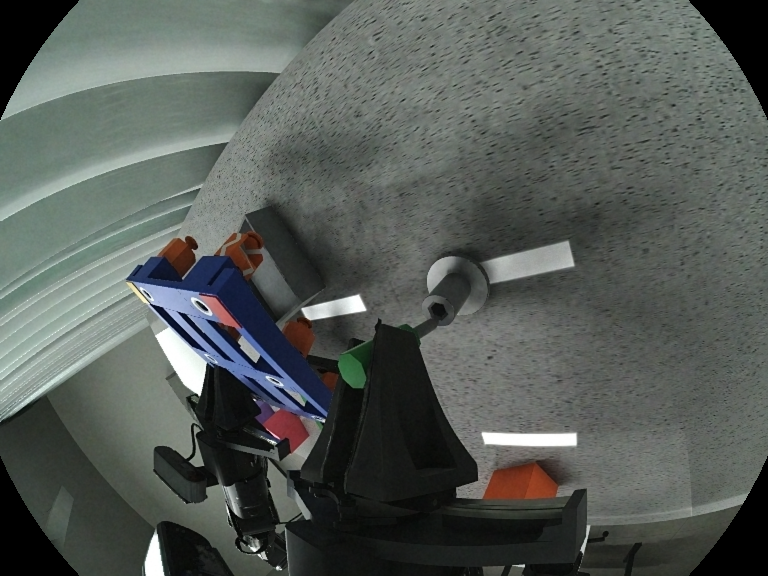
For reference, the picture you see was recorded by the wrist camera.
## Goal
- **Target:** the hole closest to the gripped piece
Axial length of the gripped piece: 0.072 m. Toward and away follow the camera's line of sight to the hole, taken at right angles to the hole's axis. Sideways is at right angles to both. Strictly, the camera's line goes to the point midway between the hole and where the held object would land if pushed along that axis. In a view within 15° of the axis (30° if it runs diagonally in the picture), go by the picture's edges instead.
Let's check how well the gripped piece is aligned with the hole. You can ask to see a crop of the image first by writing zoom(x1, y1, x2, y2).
zoom(370, 260, 470, 360)
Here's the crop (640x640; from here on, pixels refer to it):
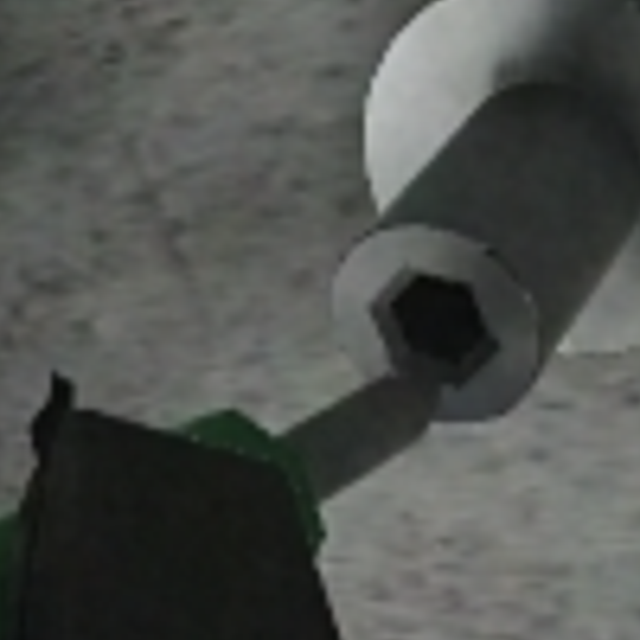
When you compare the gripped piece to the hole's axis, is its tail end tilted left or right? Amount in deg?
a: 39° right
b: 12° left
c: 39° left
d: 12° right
b
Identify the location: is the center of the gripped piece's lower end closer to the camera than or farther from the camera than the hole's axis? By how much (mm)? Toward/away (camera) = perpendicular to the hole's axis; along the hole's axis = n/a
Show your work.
Leading end at (431, 388), hole at (433, 327)
Gap along the axis ≈ 4.5 mm
Pushed straight in, it lands at (450, 364)
Its miss has a component of 19.1 px farther from the camera
Scale that way ≈ 8.23 px/mm
Offset = 19.1 / 8.23 = 2.3 mm
So: 2.3 mm farther
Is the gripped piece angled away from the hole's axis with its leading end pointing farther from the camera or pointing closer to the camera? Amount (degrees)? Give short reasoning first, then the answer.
Leading end at (431, 388)
20 mm back along its center line: (317, 459)
If it were straight, that would be at (339, 509)
The difference has a component of 20.3 px closer to the camera
At about 8.42 px/mm, that's 20.3 / 8.42 = 2.4 mm
Its tail end leans asin(2.4 / 20) = 7° that way, so its leading end points farther from the camera
So: 7° farther
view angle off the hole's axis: 39°
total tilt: 14°
